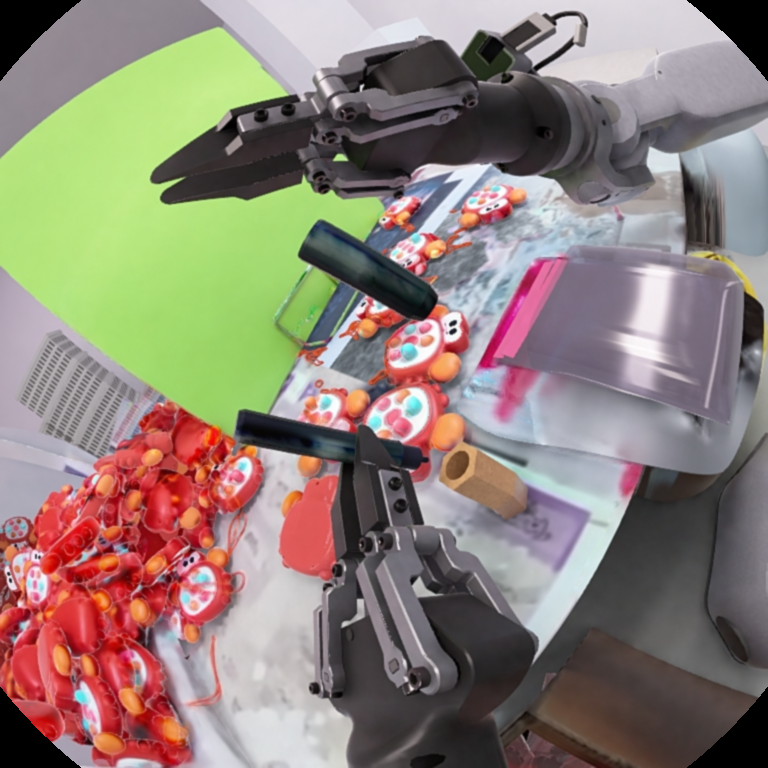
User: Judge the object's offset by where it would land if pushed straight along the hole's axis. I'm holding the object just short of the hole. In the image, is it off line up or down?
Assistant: down
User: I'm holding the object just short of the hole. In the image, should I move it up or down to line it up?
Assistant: up
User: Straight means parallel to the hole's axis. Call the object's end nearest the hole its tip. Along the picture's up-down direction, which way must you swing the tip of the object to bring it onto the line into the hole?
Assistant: Downward
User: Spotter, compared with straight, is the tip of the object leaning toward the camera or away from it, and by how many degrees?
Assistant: Away from the camera, 2°
